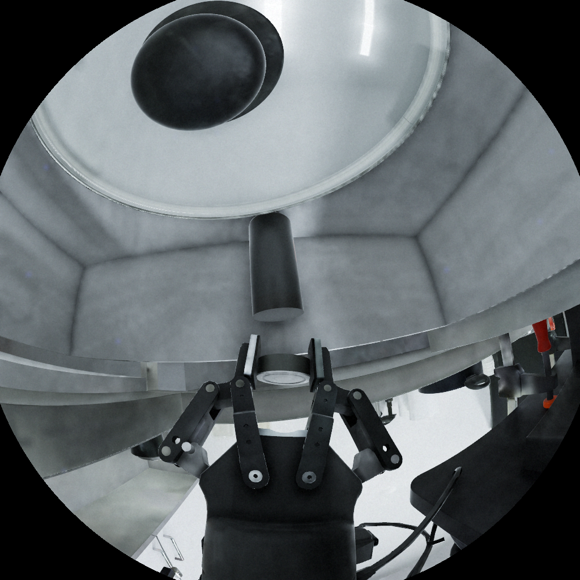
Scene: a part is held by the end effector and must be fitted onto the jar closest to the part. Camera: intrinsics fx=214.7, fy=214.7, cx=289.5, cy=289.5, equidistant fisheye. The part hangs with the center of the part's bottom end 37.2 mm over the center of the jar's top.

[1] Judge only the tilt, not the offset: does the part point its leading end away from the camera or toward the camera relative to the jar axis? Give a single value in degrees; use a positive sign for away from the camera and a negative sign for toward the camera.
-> +16.3
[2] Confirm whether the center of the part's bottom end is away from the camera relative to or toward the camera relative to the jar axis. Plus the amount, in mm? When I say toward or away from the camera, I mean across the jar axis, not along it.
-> Unclear from this view: somewhere between 10 mm toward and 3 mm away. I'd look again from closer, or from another side.
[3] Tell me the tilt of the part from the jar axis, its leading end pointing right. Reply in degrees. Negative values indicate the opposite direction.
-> +8.0
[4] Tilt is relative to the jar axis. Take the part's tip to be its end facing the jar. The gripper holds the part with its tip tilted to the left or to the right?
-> The tip is tilted to the right.
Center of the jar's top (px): (278, 315)
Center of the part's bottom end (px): (284, 362)
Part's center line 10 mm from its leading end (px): (283, 375)
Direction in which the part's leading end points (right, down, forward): [0.02, -0.80, 0.61]
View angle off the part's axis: 72.2°
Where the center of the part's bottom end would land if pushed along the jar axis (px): (278, 315)
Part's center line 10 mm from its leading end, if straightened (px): (285, 375)
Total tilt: 18.1°
